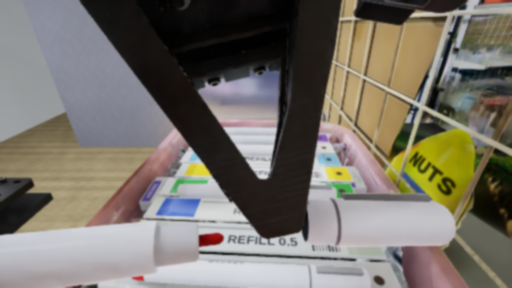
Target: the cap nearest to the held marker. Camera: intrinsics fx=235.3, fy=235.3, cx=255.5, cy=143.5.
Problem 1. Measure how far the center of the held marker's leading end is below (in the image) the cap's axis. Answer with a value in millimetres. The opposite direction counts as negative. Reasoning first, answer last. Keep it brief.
Leading end at (224, 237), cap at (304, 221)
Gap along the axis ≈ 24.1 mm
Pushed straight in, it lands at (307, 238)
Its miss has a component of 17.0 px down in the image
Scale that way ≈ 3.57 px/mm
Offset = 17.0 / 3.57 = 4.8 mm
Answer: 4.8
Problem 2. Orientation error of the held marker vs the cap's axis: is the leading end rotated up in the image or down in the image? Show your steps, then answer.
Leading end at (224, 237)
30 mm back along its center line: (106, 252)
If it were straight, that would be at (119, 237)
The difference has a component of 13.6 px down in the image
At about 4.08 px/mm, that's 13.6 / 4.08 = 3.3 mm
Its rear end leans asin(3.3 / 30) = 6° that way, so its leading end points up in the image
Answer: up
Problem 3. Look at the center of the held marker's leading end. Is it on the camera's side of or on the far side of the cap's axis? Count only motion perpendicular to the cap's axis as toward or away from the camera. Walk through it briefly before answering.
Leading end at (224, 237), cap at (304, 221)
Gap along the axis ≈ 24.1 mm
Pushed straight in, it lands at (307, 238)
Its miss has a component of 1.9 px towards the camera
Scale that way ≈ 0.7 px/mm
Offset = 1.9 / 0.7 = 2.7 mm
Answer: camera's side
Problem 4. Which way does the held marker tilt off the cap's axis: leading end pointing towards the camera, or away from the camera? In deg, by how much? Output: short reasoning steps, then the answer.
If it were straight, the held marker would be seen about 97° from end-on
It's seen about 83° from end-on
Its rear end leans 97 - 83 = 14° towards the camera, so its leading end points away from the camera
Answer: away, 14°
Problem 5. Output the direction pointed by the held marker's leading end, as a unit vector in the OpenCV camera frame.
[0.96, -0.01, 0.27]
